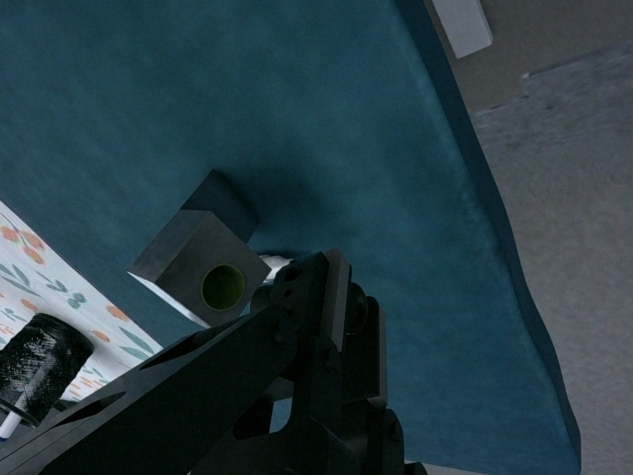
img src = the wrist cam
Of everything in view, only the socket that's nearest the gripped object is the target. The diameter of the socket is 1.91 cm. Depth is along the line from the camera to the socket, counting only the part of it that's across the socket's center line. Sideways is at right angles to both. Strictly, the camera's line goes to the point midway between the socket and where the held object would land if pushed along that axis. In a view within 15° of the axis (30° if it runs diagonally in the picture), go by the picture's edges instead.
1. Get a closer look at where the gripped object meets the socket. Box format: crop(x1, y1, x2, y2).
crop(140, 220, 370, 450)
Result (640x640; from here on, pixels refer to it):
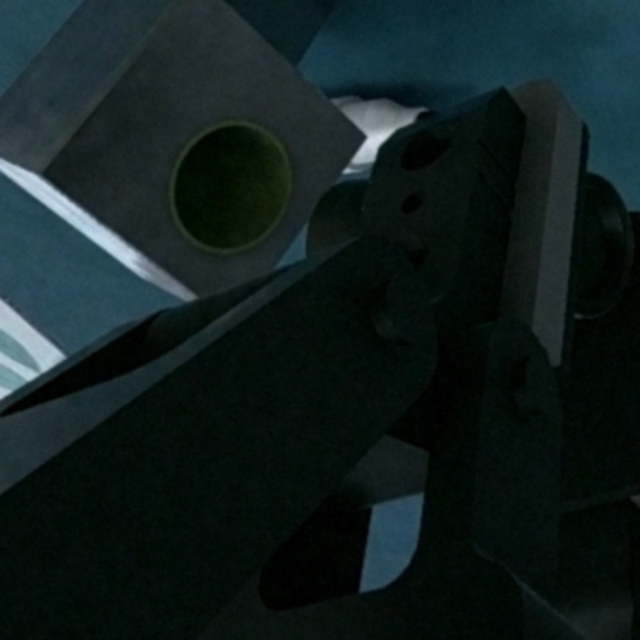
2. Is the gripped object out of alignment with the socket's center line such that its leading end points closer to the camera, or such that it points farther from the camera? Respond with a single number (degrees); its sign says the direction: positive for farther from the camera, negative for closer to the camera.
-6
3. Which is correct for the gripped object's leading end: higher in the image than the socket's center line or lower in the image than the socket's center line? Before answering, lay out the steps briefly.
Leading end at (354, 245), socket at (232, 187)
Gap along the axis ≈ 36.1 mm
Pushed straight in, it lands at (230, 200)
Its miss has a component of 13.2 px down in the image
Scale that way ≈ 6.59 px/mm
Offset = 13.2 / 6.59 = 2.0 mm
Answer: Lower
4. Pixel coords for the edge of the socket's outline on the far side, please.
(282, 205)
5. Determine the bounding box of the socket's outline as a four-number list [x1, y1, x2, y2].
[174, 125, 287, 248]
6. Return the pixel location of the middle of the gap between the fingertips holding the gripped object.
(540, 232)
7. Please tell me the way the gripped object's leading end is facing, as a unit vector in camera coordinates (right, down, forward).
[-0.75, 0.11, 0.66]
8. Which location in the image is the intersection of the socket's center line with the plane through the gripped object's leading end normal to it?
(356, 229)
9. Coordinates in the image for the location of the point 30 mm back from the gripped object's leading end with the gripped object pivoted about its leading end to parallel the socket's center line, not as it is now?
(495, 296)
